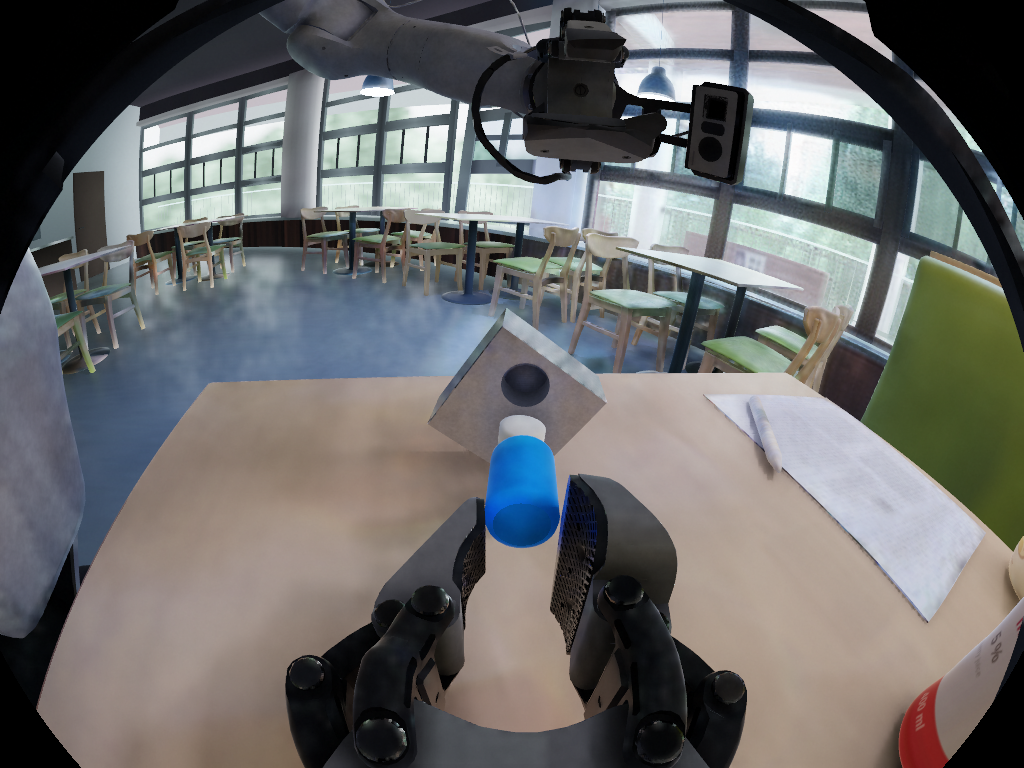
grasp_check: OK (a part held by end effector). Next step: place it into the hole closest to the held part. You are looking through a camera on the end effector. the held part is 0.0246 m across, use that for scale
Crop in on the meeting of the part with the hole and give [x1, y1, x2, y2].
[340, 330, 630, 620]
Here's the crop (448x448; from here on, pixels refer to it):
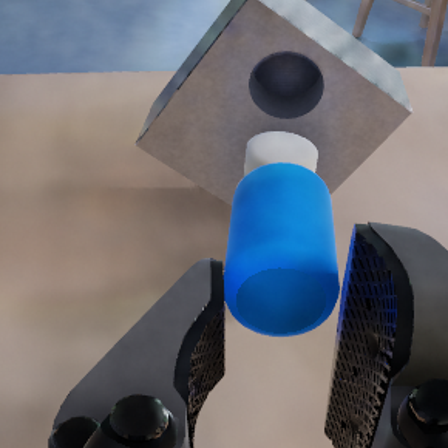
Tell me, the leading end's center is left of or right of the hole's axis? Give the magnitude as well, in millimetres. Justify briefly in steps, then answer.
Leading end at (282, 204), hole at (286, 86)
Gap along the axis ≈ 62.8 mm
Pushed straight in, it lands at (286, 90)
Its miss has a component of 0.5 px right
Scale that way ≈ 2.97 px/mm
Offset = 0.5 / 2.97 = 0.2 mm
Answer: Right, 0.2 mm
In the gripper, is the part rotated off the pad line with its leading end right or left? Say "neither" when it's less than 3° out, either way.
neither
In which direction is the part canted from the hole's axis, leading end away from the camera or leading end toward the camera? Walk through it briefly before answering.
If it were straight, the part would be seen about 38° from end-on
It's seen about 33° from end-on
Its back end leans 38 - 33 = 5° toward the camera, so its leading end points away from the camera
Answer: Away
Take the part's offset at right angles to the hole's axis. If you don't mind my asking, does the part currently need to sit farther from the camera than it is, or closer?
closer
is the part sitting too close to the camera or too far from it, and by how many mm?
too far from the camera, 1.9 mm
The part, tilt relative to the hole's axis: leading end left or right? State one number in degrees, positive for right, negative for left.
-1
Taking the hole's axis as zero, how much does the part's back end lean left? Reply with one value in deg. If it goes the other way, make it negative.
-1
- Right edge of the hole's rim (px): (324, 87)
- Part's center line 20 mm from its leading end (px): (281, 253)
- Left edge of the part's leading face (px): (232, 202)
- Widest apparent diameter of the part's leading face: 98 px
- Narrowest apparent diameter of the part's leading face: 81 px
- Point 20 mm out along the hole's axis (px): (285, 114)
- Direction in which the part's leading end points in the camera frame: [0.03, -0.38, 0.93]
